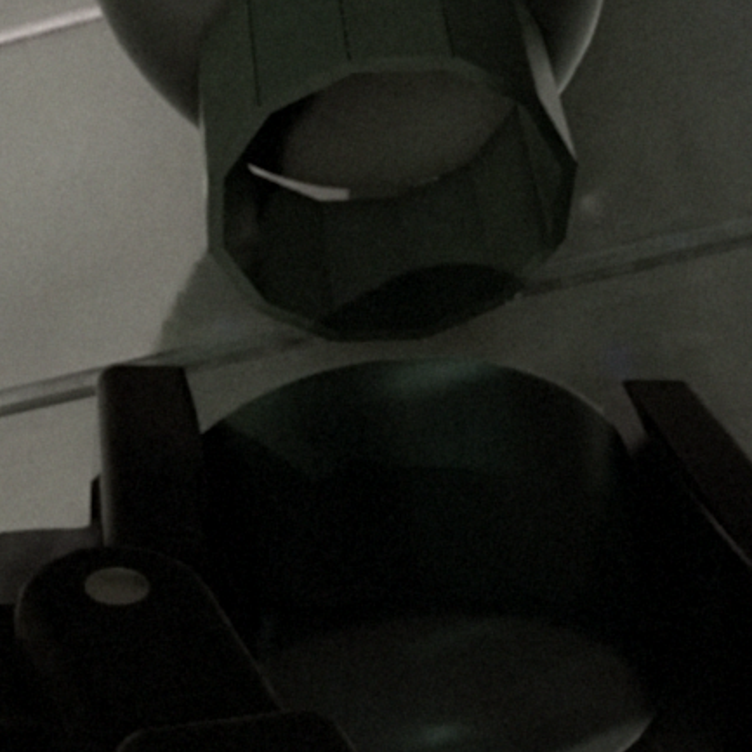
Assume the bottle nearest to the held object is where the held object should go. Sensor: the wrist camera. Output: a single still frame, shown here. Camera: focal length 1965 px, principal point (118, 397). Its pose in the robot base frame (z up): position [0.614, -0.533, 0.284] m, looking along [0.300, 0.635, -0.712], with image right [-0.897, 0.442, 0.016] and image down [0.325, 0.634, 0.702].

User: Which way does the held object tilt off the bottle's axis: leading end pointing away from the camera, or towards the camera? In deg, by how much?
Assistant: Towards, 6.6 deg

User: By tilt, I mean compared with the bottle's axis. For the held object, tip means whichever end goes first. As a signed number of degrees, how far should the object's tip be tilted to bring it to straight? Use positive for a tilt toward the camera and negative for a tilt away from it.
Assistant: -6.6°

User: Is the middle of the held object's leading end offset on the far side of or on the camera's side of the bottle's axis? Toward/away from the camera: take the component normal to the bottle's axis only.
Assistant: Far side

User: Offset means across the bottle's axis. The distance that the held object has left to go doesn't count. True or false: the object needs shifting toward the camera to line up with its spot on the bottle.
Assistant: True

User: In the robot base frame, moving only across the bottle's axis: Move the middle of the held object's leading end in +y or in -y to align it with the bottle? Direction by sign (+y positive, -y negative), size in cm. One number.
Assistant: -0.86

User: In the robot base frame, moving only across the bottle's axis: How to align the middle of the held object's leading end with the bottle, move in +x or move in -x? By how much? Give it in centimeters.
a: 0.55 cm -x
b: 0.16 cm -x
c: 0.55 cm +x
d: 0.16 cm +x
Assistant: a

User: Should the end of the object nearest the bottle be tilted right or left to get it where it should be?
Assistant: left

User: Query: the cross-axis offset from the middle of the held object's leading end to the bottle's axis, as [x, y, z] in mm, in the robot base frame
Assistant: [-5.5, -8.6, 0.0]

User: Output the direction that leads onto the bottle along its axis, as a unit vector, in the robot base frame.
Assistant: [0.00, 0.00, -1.00]

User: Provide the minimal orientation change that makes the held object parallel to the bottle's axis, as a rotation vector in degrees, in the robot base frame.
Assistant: [6, -3, 0]
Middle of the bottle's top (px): (389, 208)
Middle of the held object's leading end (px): (396, 478)
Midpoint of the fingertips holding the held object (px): (380, 469)
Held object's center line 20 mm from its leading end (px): (423, 687)
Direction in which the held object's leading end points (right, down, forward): [-0.02, -0.78, 0.62]
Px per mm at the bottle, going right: 11.4
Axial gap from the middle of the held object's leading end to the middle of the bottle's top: 2.33 cm
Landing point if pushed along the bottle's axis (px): (366, 293)
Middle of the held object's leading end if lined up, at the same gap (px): (422, 392)
